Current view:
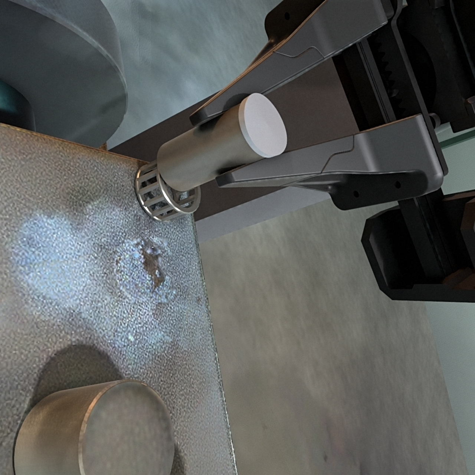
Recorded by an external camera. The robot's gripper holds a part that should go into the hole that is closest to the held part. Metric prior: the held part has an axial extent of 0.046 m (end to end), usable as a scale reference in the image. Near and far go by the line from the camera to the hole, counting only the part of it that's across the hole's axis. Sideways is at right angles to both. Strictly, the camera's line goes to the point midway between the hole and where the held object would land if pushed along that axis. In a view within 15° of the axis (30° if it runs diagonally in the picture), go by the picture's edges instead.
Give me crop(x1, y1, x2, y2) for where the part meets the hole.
crop(80, 10, 330, 260)
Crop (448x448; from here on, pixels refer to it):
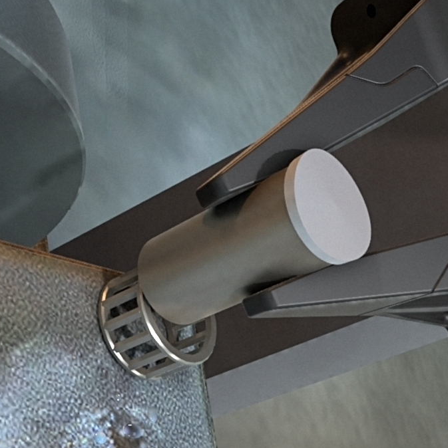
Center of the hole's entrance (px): (180, 310)
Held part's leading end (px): (172, 281)
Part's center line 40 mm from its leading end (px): (311, 215)
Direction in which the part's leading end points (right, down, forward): [-0.73, 0.22, 0.65]
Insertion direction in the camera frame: [-0.80, 0.27, 0.53]
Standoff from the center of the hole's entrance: 2.0 mm
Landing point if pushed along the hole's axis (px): (165, 284)
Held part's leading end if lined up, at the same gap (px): (187, 307)
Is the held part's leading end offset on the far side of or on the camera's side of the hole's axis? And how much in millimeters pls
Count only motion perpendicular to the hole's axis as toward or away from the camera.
Camera's side, 1.1 mm
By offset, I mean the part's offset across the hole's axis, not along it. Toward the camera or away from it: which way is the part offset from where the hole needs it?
Toward
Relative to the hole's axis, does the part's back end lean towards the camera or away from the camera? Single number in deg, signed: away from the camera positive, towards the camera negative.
-8
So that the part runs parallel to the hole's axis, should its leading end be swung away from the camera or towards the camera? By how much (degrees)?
Towards, 8°
